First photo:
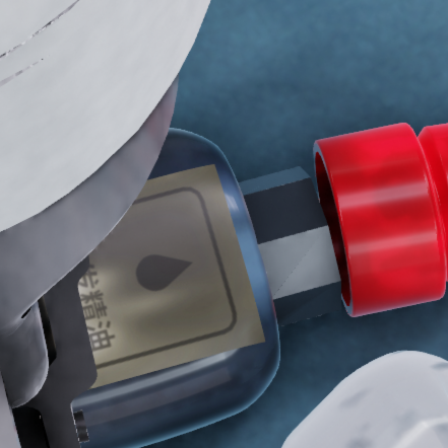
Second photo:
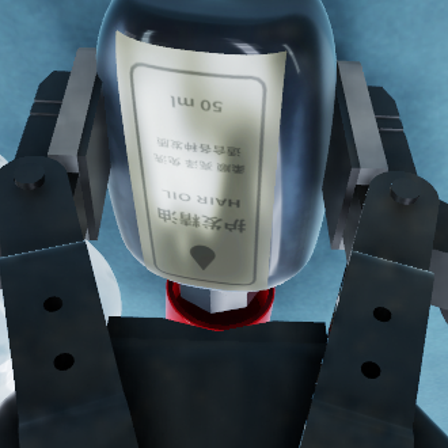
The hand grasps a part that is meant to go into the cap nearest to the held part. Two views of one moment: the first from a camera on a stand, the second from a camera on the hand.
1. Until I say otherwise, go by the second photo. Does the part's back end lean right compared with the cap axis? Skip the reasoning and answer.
no

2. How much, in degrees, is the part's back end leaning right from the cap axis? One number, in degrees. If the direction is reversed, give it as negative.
-4

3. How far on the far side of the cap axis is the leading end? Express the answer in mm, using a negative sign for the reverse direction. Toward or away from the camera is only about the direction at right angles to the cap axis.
1.8

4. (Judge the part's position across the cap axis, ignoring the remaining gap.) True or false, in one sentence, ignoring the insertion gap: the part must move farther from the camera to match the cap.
False, it must not move farther from the camera.

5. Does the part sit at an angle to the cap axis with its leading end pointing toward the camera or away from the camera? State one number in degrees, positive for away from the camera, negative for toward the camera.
2
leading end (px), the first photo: (320, 237)
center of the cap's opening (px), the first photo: (332, 229)
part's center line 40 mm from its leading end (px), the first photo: (98, 298)
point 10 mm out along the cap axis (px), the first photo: (276, 240)
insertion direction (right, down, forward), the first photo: [0.98, -0.20, 0.09]
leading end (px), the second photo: (219, 275)
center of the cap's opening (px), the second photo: (220, 285)
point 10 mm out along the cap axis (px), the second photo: (223, 263)
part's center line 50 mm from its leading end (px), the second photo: (217, 144)
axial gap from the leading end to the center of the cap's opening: 2.2 mm
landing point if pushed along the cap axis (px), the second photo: (219, 280)
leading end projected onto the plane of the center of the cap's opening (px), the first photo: (333, 234)
